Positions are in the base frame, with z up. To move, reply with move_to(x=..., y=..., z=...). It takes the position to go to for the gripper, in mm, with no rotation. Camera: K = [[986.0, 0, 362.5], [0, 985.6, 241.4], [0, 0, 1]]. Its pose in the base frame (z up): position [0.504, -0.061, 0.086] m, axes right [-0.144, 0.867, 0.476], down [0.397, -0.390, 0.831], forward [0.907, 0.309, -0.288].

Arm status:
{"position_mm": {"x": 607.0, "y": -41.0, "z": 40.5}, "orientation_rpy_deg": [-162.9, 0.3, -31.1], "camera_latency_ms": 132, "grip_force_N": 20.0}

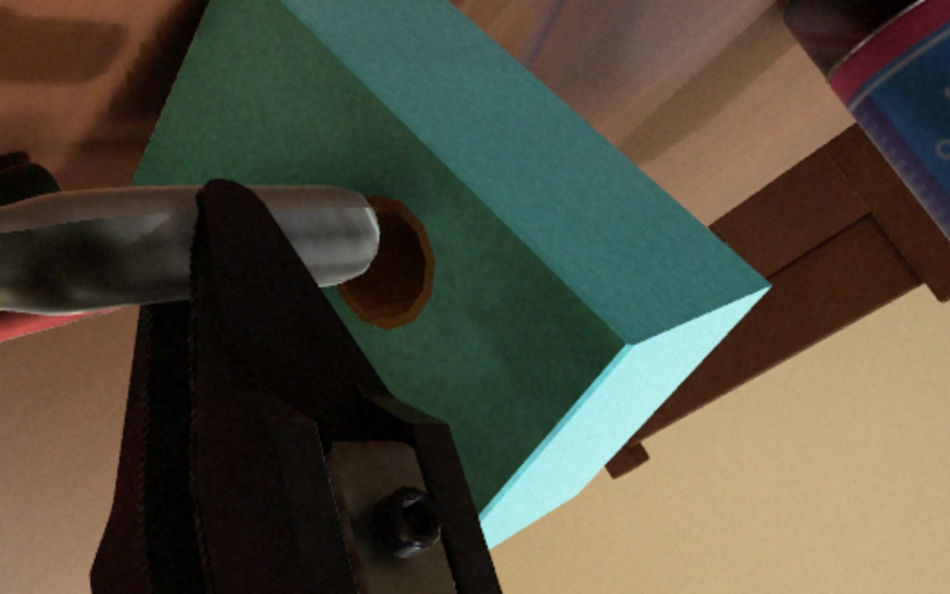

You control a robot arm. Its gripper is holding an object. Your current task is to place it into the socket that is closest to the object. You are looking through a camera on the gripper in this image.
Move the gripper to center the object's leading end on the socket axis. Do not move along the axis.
move_to(x=609.3, y=-42.5, z=44.0)
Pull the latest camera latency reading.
132 ms
